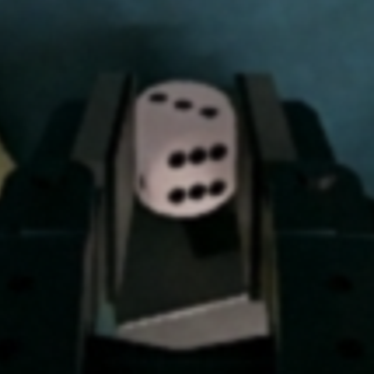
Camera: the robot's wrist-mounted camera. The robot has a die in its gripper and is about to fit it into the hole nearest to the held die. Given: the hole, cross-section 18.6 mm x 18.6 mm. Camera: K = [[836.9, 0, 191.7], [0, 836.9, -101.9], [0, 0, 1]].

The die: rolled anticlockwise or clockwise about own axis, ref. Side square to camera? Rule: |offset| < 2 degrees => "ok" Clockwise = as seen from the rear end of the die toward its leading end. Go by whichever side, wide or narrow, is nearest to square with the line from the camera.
anticlockwise

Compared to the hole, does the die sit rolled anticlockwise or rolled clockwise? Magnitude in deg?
anticlockwise, 2.0 degrees

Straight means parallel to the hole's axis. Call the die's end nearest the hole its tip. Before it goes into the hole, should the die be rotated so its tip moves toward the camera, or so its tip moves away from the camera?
It should be rotated so its tip moves away from the camera.

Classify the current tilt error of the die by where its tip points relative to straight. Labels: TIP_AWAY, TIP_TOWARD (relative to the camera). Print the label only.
TIP_TOWARD

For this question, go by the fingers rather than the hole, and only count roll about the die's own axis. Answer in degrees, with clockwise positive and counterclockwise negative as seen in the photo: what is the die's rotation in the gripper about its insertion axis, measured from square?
-17.7°

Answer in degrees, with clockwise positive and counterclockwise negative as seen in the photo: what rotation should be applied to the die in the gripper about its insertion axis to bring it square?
+17.7°

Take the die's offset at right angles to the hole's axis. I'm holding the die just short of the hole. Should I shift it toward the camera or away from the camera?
I should shift it away from the camera.

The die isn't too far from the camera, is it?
No, it isn't.

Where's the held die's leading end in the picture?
(182, 186)

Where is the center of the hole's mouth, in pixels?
(227, 212)

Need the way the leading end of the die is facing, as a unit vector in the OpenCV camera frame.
[-0.01, 0.95, 0.30]

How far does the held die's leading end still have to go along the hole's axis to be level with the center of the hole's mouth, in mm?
10.4 mm

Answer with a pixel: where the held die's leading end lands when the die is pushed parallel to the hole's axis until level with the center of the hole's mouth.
(182, 226)
